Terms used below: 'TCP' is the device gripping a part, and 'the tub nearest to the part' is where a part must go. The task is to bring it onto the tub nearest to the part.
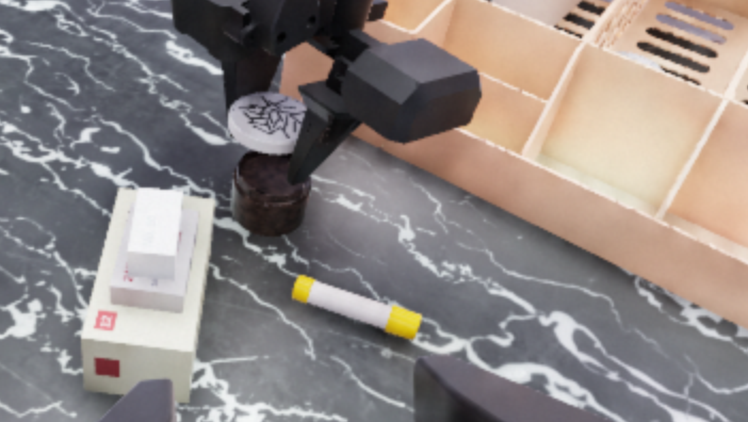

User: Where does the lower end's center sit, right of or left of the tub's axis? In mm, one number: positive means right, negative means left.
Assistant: -5
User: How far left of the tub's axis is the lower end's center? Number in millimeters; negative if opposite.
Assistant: 5
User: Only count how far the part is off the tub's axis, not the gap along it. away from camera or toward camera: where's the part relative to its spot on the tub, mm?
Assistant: away from camera, 4 mm
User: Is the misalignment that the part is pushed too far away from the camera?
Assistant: Yes
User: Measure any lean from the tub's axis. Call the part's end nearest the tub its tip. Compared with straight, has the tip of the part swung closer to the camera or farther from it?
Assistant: closer
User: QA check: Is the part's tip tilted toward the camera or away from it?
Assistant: The tip is tilted 5° toward the camera.
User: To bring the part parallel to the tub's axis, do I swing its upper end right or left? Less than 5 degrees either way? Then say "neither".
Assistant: neither
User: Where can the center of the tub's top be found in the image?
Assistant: (273, 170)
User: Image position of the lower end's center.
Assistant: (271, 128)
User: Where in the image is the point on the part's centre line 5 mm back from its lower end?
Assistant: (272, 121)
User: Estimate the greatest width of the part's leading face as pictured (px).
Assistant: 87 px
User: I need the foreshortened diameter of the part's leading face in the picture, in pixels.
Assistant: 50 px
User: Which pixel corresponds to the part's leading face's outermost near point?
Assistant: (267, 154)
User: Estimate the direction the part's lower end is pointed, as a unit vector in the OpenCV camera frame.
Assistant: [-0.08, 0.75, 0.66]
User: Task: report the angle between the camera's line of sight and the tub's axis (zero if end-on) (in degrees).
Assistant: 47 degrees
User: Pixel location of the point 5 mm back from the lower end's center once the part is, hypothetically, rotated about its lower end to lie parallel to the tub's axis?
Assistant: (272, 121)
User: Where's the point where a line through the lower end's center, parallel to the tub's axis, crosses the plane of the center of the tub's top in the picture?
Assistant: (265, 164)
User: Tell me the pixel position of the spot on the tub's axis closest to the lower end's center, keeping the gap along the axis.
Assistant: (279, 134)
